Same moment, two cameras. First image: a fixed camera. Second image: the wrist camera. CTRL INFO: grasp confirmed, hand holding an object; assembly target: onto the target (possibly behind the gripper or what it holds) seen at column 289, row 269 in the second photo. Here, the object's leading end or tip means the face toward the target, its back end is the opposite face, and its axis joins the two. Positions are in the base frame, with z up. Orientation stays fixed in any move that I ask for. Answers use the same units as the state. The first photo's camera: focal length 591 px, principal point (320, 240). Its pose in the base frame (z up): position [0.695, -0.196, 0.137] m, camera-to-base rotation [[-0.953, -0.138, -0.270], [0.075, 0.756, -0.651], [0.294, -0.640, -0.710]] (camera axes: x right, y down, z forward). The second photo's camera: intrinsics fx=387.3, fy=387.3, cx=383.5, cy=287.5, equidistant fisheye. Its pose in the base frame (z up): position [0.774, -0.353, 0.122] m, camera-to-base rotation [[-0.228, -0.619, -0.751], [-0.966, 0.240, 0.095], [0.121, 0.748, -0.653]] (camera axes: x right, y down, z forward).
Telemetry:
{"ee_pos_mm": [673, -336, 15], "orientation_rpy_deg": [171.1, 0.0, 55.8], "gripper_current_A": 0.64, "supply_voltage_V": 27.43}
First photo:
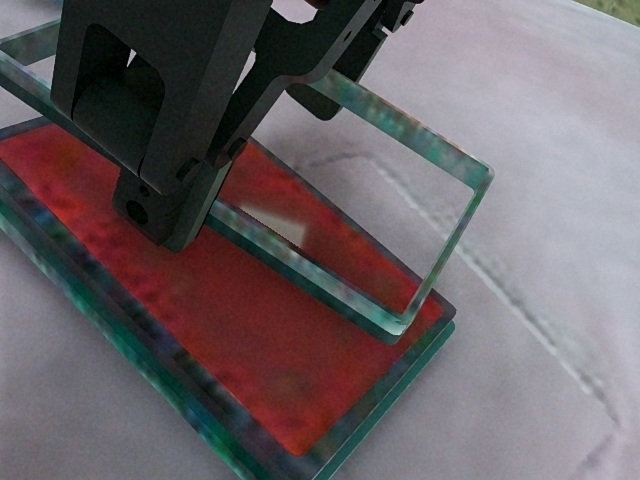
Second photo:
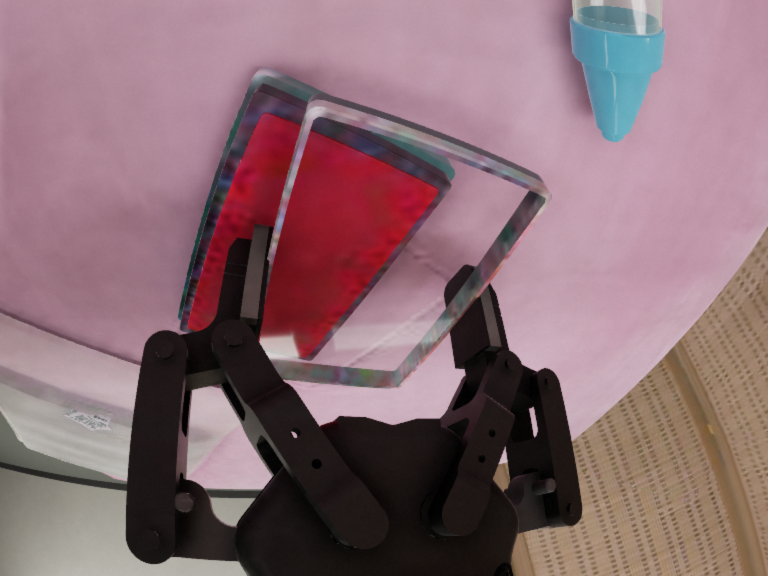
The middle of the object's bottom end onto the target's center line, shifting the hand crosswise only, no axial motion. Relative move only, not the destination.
[9, 29, 0]
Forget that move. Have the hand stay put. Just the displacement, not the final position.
[0, 0, 0]
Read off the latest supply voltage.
27.43 V
